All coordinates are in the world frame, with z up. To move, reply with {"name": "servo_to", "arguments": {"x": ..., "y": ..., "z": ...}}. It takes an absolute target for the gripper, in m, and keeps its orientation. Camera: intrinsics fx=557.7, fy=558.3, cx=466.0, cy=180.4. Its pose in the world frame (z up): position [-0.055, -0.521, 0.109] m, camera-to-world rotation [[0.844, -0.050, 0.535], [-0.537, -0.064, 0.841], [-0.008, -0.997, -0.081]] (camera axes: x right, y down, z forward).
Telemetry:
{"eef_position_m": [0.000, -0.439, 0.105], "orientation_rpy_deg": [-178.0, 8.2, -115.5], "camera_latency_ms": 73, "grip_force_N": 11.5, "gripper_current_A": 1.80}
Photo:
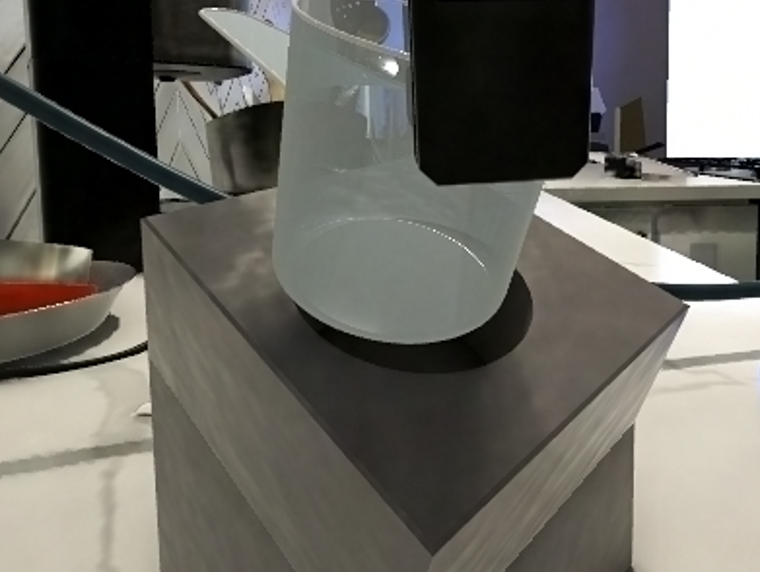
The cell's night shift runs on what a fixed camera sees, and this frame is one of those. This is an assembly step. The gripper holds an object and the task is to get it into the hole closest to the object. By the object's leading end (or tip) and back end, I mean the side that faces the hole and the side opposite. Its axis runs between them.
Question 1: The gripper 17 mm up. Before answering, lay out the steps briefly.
Now at [0.000, -0.439, 0.105]
Move by [0.000, 0.000, 0.017]
x: 0.000 + 0.000 = 0.000
y: -0.439 + 0.000 = -0.439
z: 0.105 + 0.017 = 0.122
Answer: {"name": "servo_to", "arguments": {"x": 0.000, "y": -0.439, "z": 0.122}}
